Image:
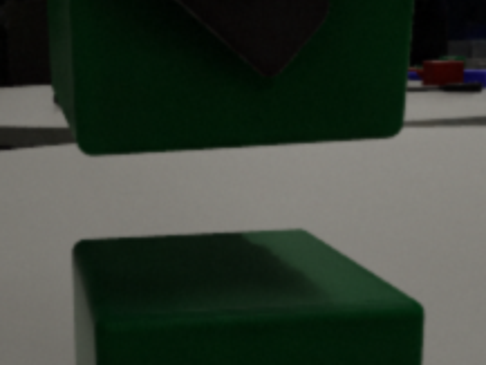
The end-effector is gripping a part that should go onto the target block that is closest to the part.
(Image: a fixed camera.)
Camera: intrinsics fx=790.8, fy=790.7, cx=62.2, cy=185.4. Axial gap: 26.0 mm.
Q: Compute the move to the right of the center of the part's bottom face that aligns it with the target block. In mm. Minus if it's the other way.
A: 3.1
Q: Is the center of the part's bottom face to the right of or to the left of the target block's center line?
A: left
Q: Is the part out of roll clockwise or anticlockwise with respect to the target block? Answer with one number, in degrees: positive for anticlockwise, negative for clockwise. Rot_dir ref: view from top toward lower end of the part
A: 1
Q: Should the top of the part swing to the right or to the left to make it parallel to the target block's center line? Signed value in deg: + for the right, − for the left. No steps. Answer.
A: -1
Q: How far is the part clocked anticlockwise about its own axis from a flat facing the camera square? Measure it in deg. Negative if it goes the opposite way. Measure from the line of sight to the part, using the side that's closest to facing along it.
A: 15
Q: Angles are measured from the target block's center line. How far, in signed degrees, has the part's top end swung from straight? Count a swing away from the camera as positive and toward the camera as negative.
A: -8°
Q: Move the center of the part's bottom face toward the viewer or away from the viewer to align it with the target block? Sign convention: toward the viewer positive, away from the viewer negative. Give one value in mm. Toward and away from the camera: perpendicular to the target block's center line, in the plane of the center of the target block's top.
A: 4.2
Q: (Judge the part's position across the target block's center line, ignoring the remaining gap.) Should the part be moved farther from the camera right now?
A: No
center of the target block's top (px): (220, 263)
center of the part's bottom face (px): (202, 114)
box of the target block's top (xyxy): [72, 225, 426, 317]
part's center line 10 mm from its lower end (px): (202, 57)
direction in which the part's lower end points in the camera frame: [0.04, 0.95, 0.31]
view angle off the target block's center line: 74 degrees
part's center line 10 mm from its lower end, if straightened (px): (201, 57)
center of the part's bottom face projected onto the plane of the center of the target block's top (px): (203, 256)
